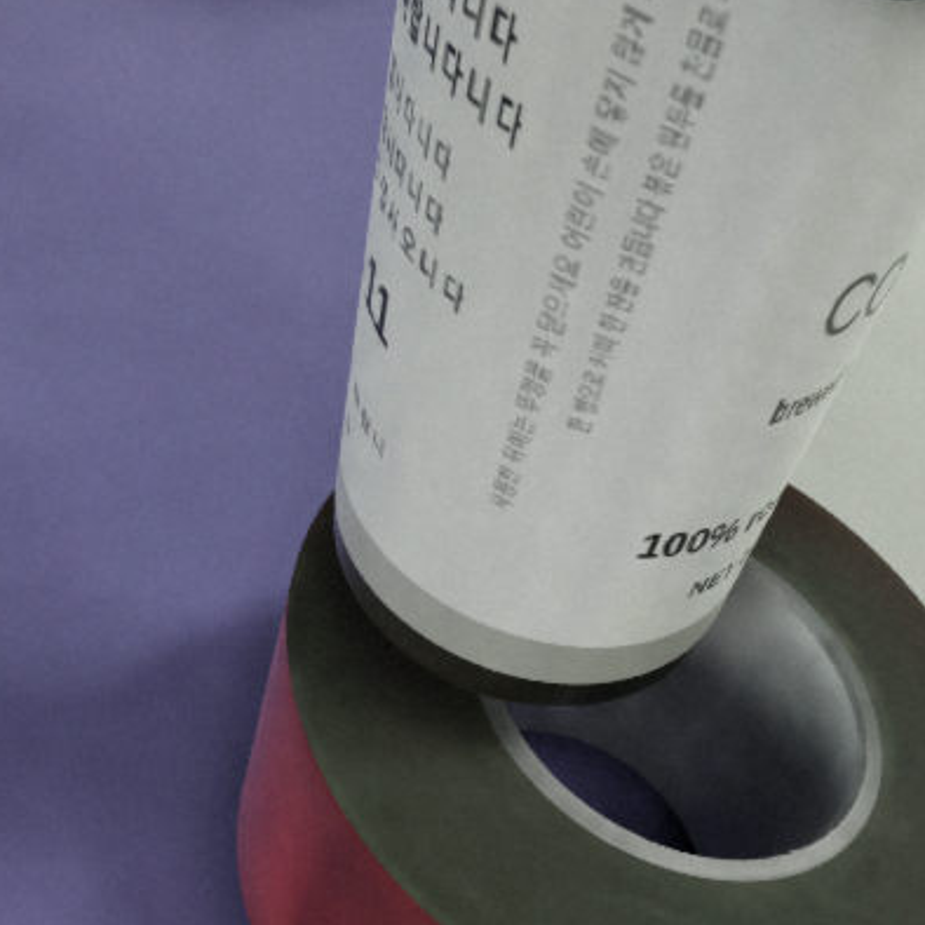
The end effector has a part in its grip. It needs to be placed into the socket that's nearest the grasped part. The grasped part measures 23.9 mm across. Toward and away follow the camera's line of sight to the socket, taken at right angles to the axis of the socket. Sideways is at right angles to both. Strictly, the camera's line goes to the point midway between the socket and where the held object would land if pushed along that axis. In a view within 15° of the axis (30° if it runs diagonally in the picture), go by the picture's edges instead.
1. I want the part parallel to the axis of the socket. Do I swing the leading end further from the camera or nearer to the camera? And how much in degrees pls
4° nearer
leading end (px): [526, 564]
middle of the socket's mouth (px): [687, 680]
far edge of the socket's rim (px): [745, 565]
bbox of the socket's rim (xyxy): [493, 528, 861, 857]
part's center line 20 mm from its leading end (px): [614, 292]
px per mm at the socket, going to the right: 15.1
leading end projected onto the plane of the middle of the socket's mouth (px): [510, 595]
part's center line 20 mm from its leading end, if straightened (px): [654, 298]
